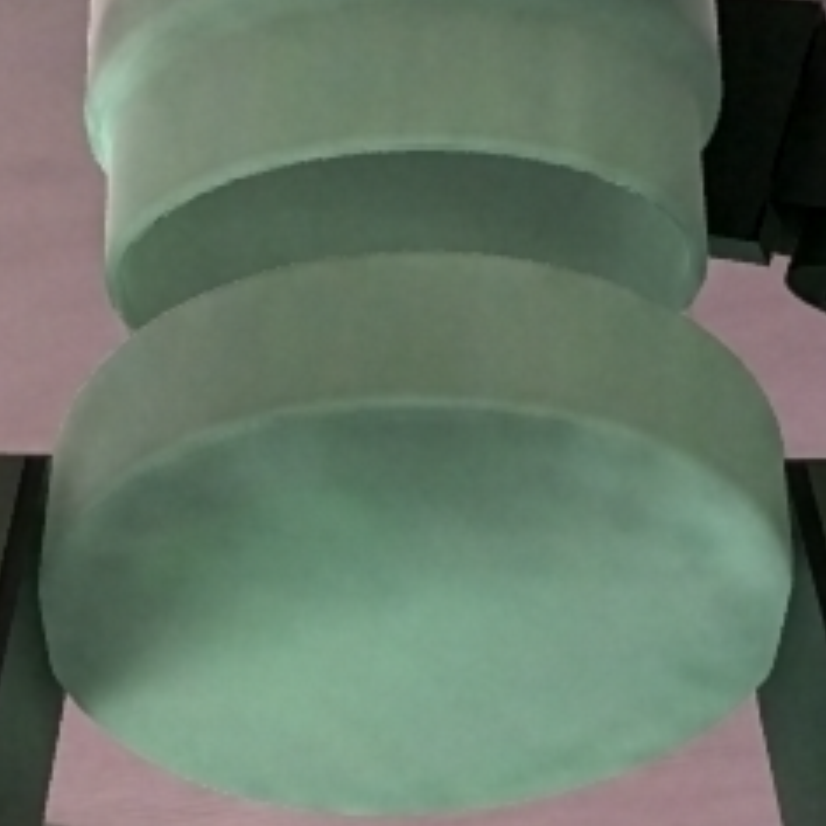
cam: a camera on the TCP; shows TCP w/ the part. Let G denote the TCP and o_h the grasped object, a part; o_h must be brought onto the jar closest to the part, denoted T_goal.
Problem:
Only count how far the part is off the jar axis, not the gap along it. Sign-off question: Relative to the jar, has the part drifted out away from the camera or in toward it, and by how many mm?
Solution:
Out away from the camera, 2 mm

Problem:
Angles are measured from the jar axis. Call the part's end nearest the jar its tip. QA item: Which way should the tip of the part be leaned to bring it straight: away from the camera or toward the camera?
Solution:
The tip should be leaned 15° toward the camera.
